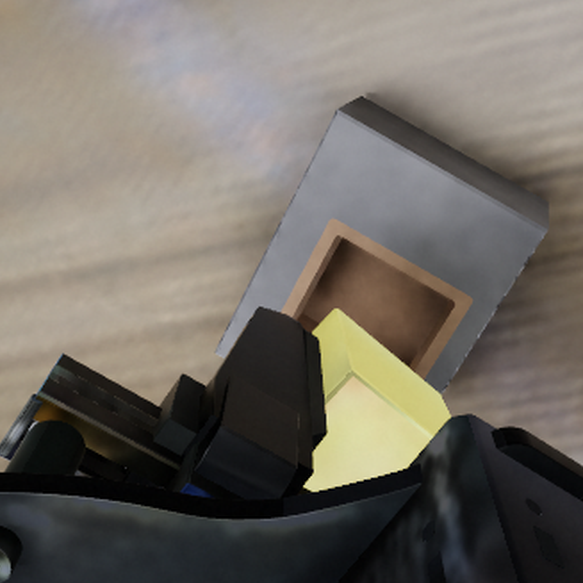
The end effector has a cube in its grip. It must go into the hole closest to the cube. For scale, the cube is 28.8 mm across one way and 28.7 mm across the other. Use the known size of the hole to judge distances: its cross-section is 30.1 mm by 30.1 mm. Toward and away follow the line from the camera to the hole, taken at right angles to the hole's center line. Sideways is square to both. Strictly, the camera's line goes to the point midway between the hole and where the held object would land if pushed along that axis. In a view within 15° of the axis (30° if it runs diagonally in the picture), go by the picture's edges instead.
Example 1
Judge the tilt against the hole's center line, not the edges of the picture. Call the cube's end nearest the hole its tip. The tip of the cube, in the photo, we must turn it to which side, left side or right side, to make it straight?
right
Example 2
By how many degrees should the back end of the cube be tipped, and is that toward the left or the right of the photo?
16°, toward the left.
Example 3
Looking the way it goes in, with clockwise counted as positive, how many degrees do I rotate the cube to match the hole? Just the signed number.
-15
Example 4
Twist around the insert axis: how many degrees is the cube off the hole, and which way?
15°, clockwise
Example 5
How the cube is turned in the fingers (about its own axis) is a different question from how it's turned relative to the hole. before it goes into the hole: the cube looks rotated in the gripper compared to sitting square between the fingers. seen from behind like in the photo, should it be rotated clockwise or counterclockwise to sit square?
counterclockwise
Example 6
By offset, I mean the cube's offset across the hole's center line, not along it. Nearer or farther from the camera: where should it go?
nearer
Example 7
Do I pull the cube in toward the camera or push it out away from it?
Pull it in toward the camera, 5.1 mm.
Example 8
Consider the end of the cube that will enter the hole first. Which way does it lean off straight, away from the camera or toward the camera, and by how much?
Away from the camera, 11°
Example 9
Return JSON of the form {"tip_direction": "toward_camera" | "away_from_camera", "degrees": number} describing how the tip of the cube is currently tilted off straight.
{"tip_direction": "away_from_camera", "degrees": 11}
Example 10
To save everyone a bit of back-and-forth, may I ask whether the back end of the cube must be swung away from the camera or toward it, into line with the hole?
Away
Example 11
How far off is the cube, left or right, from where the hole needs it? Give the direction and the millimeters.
3.4 mm right
